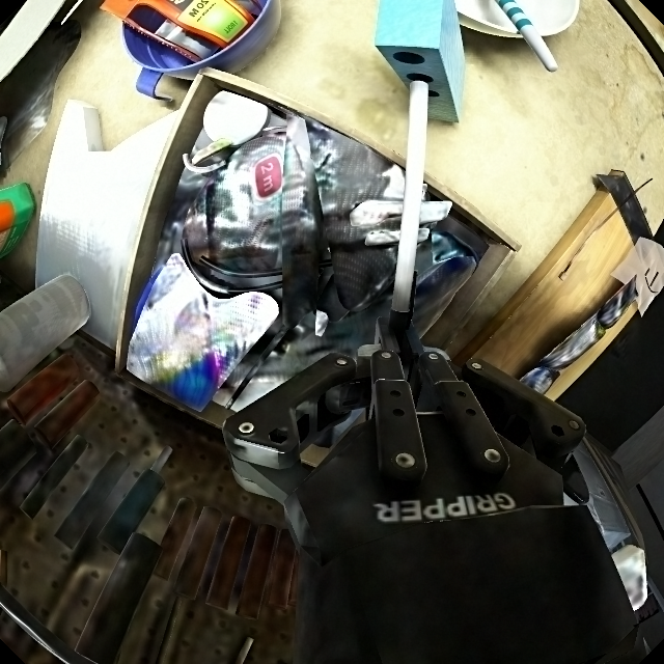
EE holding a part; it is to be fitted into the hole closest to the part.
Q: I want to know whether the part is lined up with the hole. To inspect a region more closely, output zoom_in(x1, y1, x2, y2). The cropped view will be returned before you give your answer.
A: zoom_in(350, 50, 460, 160)
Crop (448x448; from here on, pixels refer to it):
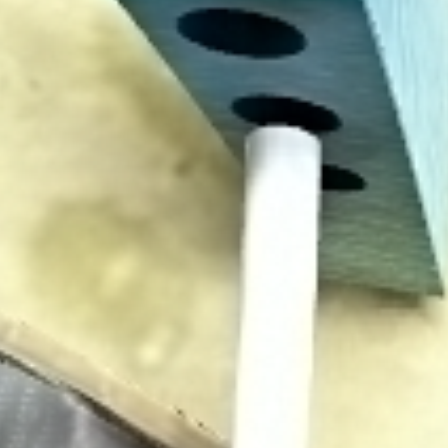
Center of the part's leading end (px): [283, 138]
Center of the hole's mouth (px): [286, 114]
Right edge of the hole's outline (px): [342, 124]
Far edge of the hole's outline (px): [284, 131]
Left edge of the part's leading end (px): [246, 134]
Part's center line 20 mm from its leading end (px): [277, 290]
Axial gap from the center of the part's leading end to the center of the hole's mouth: 2 mm
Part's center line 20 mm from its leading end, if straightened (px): [264, 292]
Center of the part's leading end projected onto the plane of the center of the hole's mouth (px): [285, 124]
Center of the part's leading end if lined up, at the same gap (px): [284, 129]

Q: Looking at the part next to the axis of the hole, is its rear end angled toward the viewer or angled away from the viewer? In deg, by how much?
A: 5.5° toward

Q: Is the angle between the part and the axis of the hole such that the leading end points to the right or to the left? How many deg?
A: 4.0° left

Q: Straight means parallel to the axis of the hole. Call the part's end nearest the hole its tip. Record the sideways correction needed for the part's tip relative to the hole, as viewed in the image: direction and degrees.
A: Right, 4.0°

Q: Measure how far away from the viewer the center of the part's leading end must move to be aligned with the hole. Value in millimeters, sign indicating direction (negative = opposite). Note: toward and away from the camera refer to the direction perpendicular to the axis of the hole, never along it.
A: -4
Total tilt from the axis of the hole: 6.8°
